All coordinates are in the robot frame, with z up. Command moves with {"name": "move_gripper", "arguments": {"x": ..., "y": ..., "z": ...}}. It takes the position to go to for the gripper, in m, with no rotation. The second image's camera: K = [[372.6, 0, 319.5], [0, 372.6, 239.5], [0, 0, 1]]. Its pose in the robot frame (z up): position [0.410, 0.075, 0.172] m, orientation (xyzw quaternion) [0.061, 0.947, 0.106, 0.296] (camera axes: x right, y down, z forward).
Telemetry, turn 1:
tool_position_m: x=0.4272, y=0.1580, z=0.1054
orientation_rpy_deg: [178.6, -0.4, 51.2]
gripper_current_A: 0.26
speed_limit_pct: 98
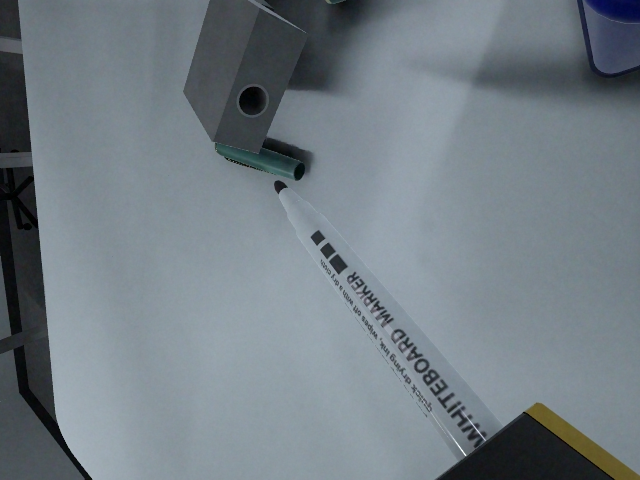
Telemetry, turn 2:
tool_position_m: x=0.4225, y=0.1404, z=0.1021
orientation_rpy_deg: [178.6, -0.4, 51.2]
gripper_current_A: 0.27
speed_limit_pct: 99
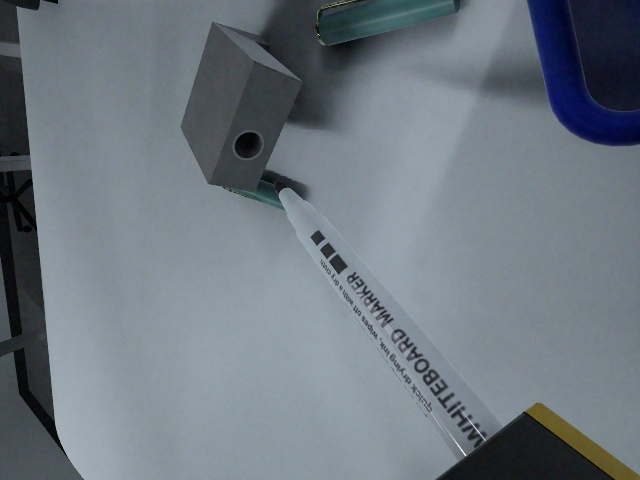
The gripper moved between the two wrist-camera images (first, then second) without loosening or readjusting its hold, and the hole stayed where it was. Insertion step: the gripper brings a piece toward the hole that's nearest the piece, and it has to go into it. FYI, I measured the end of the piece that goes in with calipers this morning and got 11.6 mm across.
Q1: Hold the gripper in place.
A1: {"name": "move_gripper", "arguments": {"x": 0.4225, "y": 0.1404, "z": 0.1021}}

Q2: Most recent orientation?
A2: [178.6, -0.4, 51.2]

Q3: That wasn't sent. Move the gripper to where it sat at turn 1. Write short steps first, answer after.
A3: Now at x=0.4225, y=0.1404, z=0.1021
Move by x=0.0047, y=0.0176, z=0.0033
x: 0.4225 + 0.0047 = 0.4272
y: 0.1404 + 0.0176 = 0.1580
z: 0.1021 + 0.0033 = 0.1054
So: {"name": "move_gripper", "arguments": {"x": 0.4272, "y": 0.1580, "z": 0.1054}}

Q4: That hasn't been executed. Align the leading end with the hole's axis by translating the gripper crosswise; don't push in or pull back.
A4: {"name": "move_gripper", "arguments": {"x": 0.4226, "y": 0.1395, "z": 0.1036}}
